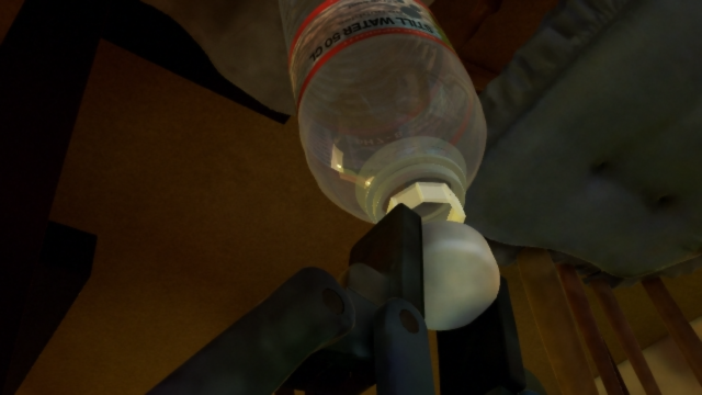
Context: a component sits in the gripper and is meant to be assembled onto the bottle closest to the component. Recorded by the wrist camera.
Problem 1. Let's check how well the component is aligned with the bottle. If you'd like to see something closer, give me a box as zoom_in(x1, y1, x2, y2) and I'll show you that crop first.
zoom_in(330, 140, 560, 370)
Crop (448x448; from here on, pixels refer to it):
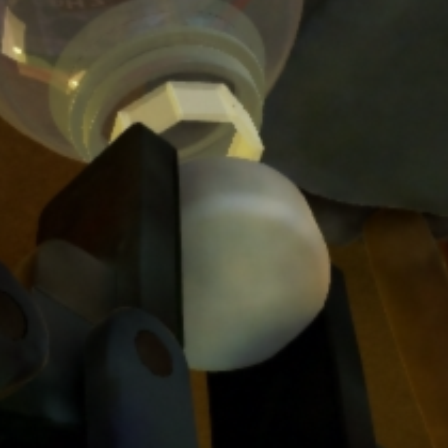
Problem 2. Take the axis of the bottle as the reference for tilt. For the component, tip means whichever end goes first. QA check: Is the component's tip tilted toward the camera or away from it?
The tip is tilted 15° away from the camera.
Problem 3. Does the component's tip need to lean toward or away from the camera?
It needs to lean toward the camera.
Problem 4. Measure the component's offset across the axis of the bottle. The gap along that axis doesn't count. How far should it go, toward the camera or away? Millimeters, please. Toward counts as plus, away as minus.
-4 mm
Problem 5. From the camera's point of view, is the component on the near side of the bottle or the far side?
The near side.
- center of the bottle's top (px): (189, 167)
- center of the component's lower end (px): (211, 245)
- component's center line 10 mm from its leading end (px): (227, 288)
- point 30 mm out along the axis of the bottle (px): (246, 324)
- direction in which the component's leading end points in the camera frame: [-0.07, -0.45, 0.89]
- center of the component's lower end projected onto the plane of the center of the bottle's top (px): (178, 151)
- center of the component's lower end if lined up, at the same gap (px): (223, 261)
